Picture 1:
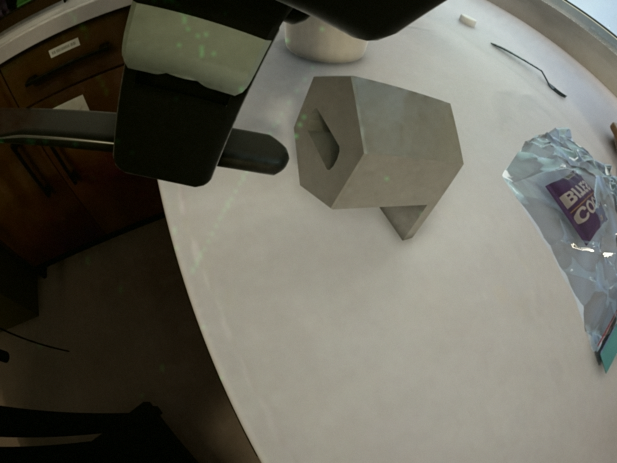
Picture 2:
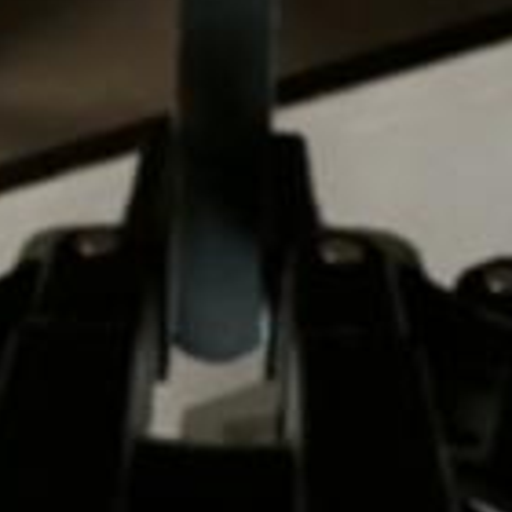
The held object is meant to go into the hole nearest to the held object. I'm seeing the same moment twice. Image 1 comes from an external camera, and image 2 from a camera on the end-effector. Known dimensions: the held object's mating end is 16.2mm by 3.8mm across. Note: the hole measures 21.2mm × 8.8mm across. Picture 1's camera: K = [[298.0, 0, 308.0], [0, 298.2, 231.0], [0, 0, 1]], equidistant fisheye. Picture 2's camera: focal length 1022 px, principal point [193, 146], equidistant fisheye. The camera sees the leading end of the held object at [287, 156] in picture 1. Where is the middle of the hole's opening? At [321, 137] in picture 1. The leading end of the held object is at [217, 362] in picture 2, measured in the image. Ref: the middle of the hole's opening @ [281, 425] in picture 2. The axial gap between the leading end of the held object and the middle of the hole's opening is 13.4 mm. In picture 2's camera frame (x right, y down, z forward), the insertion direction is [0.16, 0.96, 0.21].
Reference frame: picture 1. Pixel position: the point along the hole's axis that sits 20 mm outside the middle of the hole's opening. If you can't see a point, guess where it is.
[255, 134]
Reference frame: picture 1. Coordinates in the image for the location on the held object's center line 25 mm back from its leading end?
[188, 139]
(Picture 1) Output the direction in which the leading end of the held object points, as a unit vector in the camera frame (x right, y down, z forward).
[0.91, 0.10, 0.40]
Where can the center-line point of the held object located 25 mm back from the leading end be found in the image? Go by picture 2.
[221, 223]
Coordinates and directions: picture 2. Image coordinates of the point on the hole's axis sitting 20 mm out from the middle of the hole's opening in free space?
[266, 319]
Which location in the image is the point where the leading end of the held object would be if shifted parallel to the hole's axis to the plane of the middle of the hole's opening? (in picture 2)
[229, 431]
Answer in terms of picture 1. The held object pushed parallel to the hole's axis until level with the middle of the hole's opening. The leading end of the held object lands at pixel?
[333, 158]
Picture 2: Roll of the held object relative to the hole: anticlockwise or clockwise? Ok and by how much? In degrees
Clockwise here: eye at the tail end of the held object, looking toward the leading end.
11° anticlockwise
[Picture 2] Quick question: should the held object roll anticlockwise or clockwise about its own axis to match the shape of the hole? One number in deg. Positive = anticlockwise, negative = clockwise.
-11
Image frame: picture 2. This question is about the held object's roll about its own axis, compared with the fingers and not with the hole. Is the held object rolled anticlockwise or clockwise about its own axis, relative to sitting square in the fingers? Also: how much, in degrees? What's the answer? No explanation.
9° anticlockwise
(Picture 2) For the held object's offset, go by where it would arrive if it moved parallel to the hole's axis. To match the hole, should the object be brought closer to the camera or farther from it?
Closer
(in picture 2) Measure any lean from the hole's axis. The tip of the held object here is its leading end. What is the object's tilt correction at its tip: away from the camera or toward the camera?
The tip needs 5° toward the camera.
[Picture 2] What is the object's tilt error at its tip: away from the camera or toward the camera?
The tip is off by 5° away from the camera.
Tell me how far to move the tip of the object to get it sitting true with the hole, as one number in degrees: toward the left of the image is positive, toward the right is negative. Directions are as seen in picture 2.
-10°
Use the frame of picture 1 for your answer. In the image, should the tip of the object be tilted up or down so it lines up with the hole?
up
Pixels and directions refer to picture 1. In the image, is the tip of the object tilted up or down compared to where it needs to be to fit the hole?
down
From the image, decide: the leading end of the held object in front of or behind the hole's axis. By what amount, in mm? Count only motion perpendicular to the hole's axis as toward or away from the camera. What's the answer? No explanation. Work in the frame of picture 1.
7.1 mm in front
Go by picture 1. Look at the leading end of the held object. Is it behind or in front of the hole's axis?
in front
